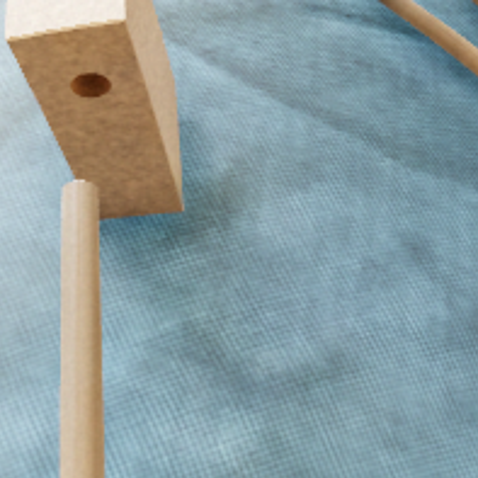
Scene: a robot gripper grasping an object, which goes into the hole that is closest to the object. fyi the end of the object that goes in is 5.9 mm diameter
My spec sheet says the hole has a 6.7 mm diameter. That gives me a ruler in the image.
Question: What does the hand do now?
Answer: Tilt the object's tail end 7° toward the camera, pivoting on its leading end. Shift the object 1.7 mm right and 6.1 mm away from the camera. Then slide it straight in.
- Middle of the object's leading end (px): (79, 186)
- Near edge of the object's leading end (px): (79, 178)
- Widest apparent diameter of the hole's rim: 41 px
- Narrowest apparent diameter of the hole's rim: 24 px
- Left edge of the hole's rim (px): (70, 85)
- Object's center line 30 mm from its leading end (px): (81, 360)
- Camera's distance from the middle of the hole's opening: 16.6 cm
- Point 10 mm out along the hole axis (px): (91, 124)
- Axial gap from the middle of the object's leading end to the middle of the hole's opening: 29.3 mm
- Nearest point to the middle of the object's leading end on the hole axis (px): (91, 209)
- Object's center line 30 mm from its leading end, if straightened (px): (80, 350)
